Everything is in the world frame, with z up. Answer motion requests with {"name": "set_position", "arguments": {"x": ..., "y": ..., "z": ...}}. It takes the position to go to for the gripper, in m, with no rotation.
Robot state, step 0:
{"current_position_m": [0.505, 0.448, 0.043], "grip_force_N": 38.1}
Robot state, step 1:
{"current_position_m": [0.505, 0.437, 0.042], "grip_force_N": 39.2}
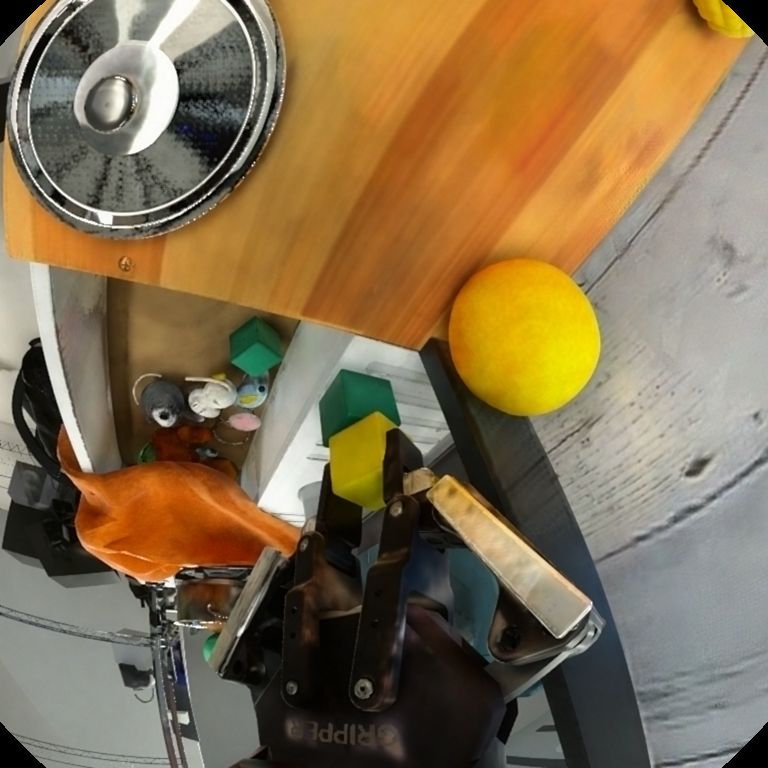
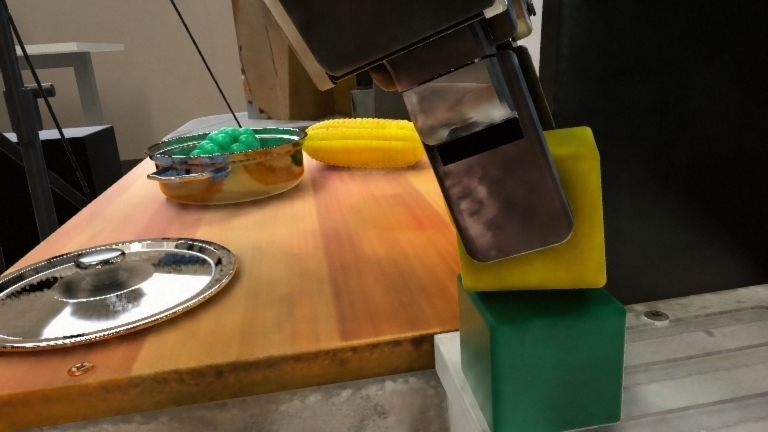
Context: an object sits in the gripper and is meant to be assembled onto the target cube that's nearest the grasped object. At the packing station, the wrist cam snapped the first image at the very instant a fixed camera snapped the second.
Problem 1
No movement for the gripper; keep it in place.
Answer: {"name": "set_position", "arguments": {"x": 0.505, "y": 0.437, "z": 0.042}}
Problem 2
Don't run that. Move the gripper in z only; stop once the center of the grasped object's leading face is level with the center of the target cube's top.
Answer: {"name": "set_position", "arguments": {"x": 0.505, "y": 0.437, "z": 0.039}}
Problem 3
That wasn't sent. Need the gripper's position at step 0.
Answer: [0.505, 0.448, 0.043]
